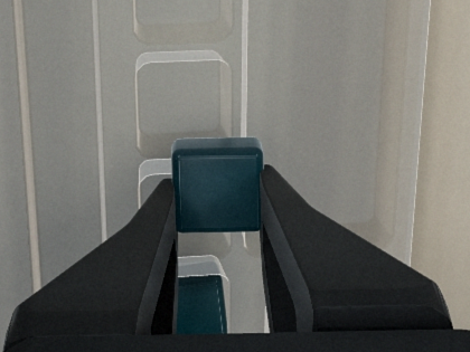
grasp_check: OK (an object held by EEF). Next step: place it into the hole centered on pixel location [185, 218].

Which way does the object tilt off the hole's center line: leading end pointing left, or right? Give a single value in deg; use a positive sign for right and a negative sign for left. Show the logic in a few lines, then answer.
Leading end at x=216, y=176
10 mm back along its center line: x=218, y=194
If it were straight, that would be at x=223, y=194
The difference has a component of 4.8 px left
At about 4.52 px/mm, that's 4.8 / 4.52 = 1.1 mm
Its tail end leans asin(1.1 / 10) = 6° that way, so its leading end points right
=> 6
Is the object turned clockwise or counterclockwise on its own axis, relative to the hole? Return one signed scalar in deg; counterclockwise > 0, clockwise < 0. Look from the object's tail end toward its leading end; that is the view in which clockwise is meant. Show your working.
Across its leading end, its midline runs from x=173, y=177 to x=260, y=175
Matched to the hole, that would run from x=173, y=176 to x=260, y=176
So it's rolled about 1° counterclockwise
=> 1
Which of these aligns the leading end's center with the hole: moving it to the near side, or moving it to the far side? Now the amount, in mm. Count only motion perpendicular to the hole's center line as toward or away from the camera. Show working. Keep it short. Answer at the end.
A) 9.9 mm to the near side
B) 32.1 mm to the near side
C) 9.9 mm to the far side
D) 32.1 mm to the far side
Leading end at x=216, y=176, hole at x=185, y=218
Gap along the axis ≈ 3.7 mm
Pushed straight in, it lands at x=214, y=169
Its miss has a component of 37.7 px to the near side
Scale that way ≈ 3.81 px/mm
Offset = 37.7 / 3.81 = 9.9 mm
=> C
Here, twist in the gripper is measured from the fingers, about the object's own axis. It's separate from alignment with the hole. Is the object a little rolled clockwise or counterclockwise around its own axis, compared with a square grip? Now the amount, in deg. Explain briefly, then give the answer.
Across its leading end, its midline runs from x=173, y=177 to x=260, y=175
Square in the fingers, that would run from x=173, y=177 to x=260, y=174
So it's rolled about 1° clockwise
=> Clockwise, 1 deg
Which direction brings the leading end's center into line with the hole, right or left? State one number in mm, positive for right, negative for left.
-9.9
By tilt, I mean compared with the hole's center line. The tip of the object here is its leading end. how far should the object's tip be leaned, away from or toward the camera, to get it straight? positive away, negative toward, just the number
-3°
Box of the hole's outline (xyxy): [137, 171, 232, 263]
